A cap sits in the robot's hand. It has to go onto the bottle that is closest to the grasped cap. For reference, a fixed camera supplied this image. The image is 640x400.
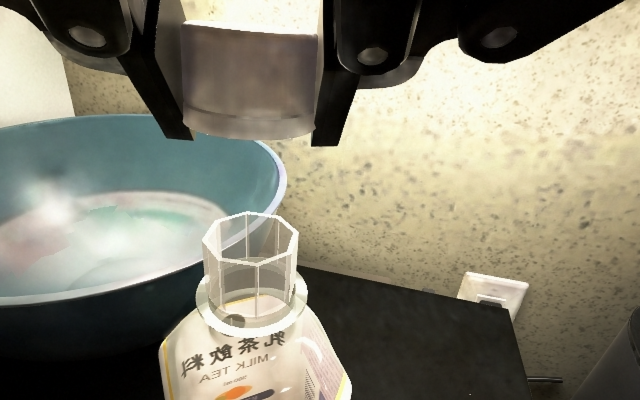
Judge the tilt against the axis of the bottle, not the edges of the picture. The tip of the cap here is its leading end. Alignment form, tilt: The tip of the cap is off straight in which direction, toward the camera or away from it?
The tip is off straight by 7° toward the camera.
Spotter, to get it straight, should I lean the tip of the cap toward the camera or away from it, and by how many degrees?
Away from the camera, 7°
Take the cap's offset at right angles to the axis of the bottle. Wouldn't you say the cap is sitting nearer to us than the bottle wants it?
No
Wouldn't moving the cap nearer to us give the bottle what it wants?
Yes
